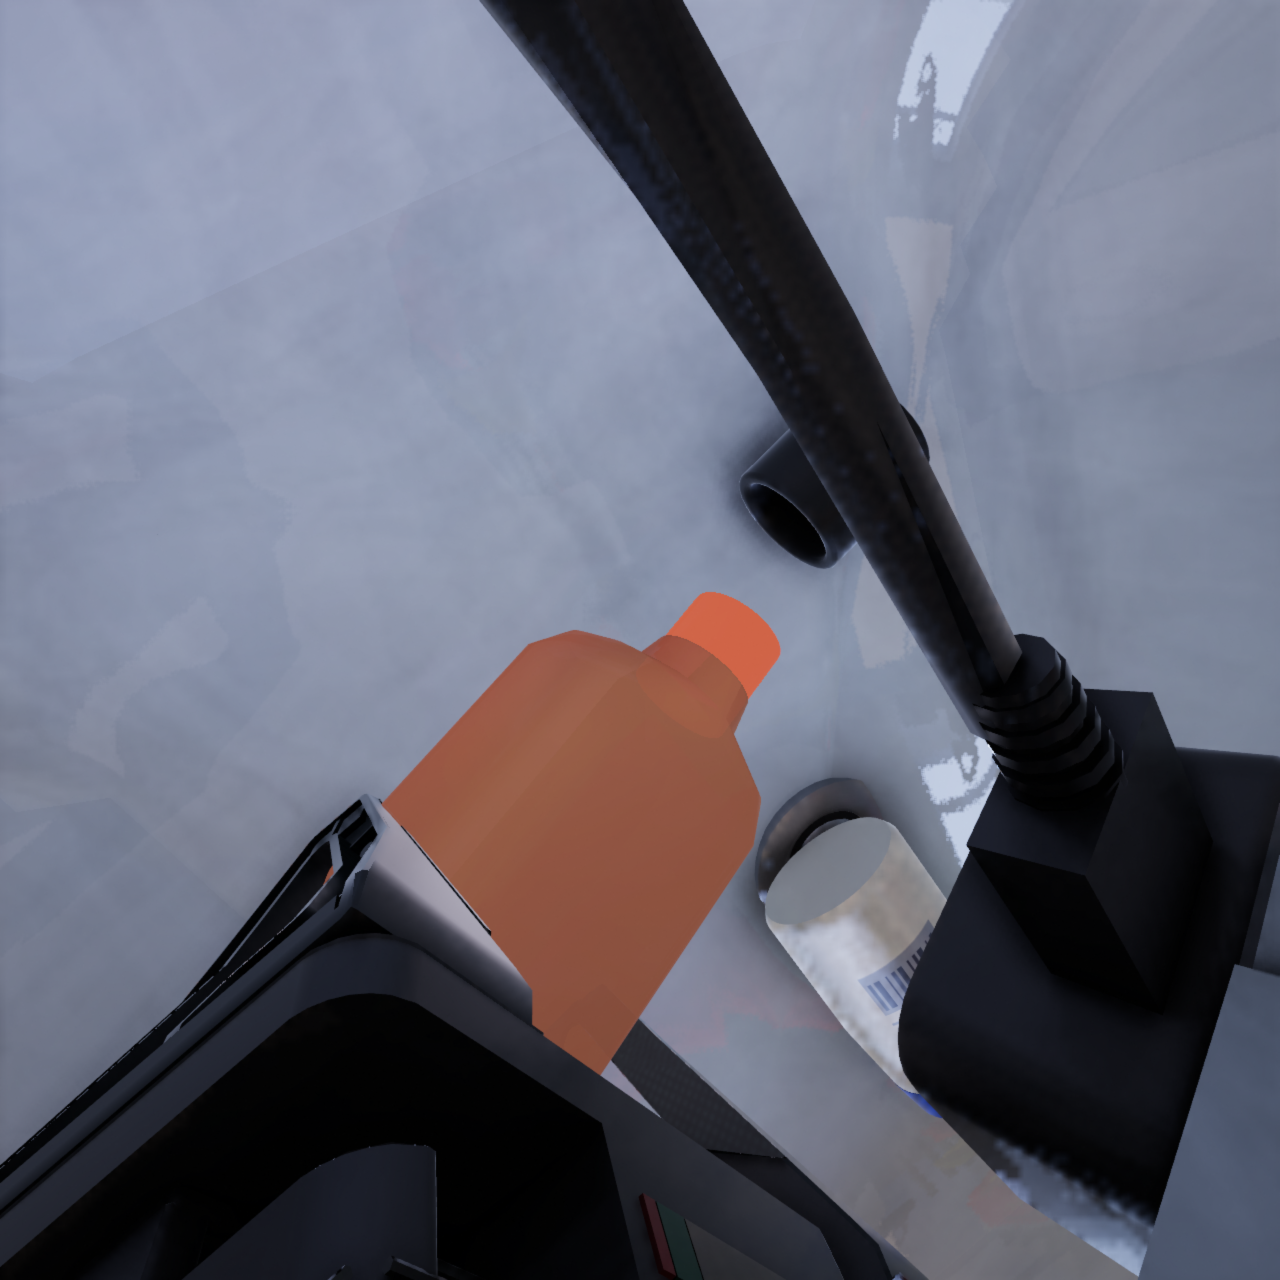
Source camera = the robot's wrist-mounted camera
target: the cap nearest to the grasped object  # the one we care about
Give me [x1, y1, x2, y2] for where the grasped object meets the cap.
[460, 420, 970, 930]
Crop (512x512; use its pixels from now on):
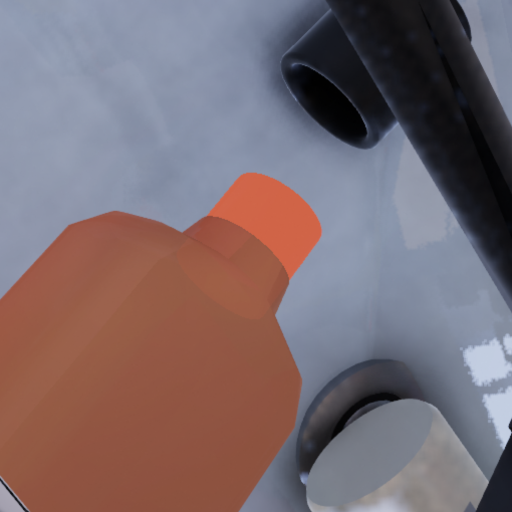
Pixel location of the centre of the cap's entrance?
[325, 104]
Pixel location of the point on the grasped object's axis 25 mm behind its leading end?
[213, 291]
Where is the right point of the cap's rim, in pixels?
[363, 140]
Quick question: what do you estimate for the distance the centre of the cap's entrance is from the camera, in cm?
17.0 cm
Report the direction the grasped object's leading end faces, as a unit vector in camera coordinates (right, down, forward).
[0.60, -0.72, 0.35]
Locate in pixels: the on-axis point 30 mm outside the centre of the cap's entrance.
[237, 192]
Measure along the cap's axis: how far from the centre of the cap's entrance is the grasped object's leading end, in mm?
27.1 mm
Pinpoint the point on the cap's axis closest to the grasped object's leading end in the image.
[246, 184]
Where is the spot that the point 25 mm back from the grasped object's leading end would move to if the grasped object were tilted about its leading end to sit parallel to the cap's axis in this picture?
[200, 287]
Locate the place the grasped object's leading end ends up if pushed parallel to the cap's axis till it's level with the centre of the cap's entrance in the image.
[360, 125]
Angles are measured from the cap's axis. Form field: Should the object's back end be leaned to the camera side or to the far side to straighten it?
The back end should be leaned 16° to the far side.
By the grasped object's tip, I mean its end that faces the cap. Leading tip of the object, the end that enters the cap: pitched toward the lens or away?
Away
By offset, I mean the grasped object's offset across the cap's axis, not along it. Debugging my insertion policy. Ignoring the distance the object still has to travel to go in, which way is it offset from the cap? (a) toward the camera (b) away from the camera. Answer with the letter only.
a
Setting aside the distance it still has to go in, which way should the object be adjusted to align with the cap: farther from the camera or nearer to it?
Farther
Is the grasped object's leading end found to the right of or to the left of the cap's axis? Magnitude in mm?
9.2 mm right
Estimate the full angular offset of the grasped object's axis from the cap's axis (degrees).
17
